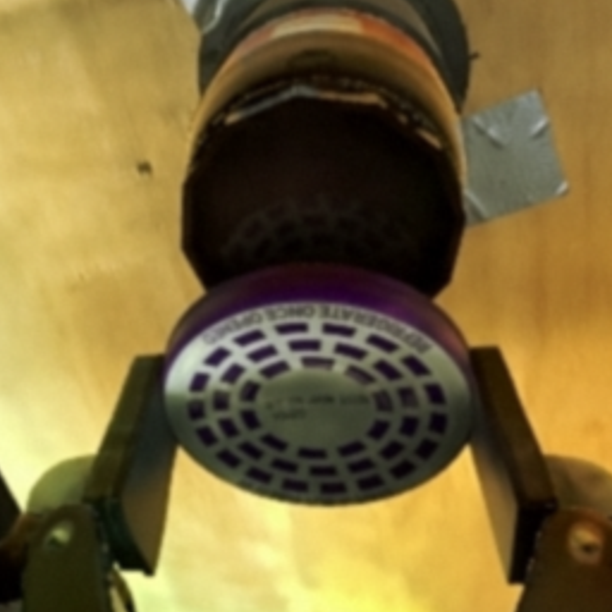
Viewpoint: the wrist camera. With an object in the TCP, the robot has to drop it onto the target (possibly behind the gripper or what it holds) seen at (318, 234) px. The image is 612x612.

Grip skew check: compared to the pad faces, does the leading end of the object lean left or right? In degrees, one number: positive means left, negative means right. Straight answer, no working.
0

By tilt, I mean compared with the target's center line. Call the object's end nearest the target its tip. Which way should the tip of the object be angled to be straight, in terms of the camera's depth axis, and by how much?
Away from the camera, 7°

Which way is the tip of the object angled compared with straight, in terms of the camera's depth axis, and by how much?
Toward the camera, 7°

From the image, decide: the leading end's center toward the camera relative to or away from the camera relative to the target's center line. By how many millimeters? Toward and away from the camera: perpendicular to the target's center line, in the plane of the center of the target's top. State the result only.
31.3 mm away

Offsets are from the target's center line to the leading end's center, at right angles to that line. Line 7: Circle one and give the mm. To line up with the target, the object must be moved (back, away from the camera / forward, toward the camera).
Forward, toward the camera, 31.3 mm
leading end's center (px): [315, 382]
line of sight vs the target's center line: 28°
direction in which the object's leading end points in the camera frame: [0.09, -0.55, 0.83]
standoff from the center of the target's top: 9.4 mm
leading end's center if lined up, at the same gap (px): [317, 256]
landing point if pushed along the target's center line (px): [316, 354]
